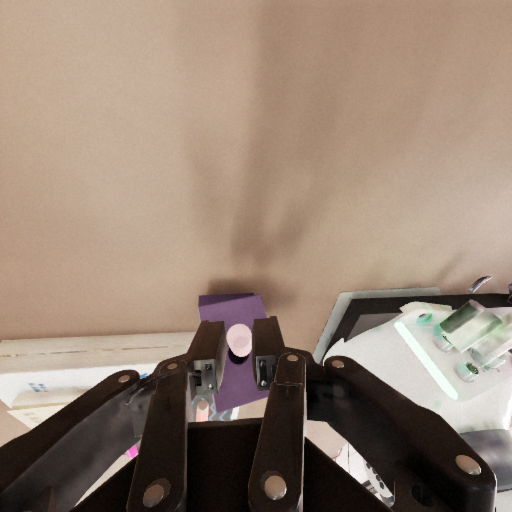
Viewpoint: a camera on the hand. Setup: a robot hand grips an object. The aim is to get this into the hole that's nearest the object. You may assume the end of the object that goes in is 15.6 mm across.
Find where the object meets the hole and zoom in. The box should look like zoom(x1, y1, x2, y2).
zoom(210, 290, 310, 390)
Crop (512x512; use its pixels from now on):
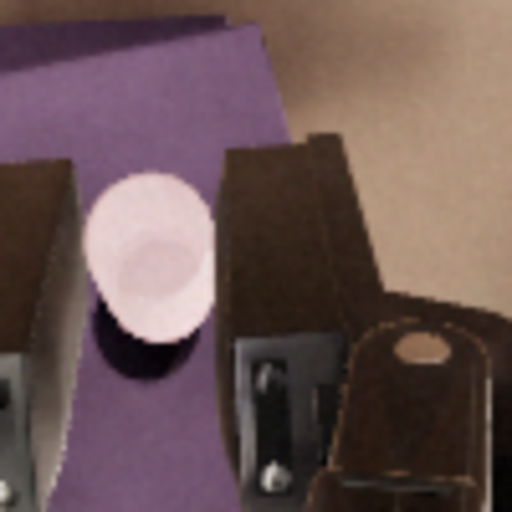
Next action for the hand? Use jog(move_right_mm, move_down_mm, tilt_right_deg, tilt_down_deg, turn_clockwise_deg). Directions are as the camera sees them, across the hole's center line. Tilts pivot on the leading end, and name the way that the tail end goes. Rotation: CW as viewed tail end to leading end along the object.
jog(1.0, 3.1, 12, 2, 0)
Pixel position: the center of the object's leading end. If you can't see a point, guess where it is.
[161, 283]
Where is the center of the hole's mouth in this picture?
[146, 323]
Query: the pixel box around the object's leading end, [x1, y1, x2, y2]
[106, 227, 216, 341]
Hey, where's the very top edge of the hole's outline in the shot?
[148, 267]
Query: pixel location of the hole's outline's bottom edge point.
[145, 381]
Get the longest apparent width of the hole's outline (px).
114 px
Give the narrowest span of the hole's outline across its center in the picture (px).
106 px
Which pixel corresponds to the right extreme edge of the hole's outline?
[199, 324]
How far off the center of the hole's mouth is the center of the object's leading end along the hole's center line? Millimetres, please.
Can't tell exactly when looking along the axis: roughly 6 to 29 mm. A side view would help.
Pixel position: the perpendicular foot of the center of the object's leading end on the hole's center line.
[168, 307]
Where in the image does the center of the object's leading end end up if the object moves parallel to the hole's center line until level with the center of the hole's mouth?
[140, 301]
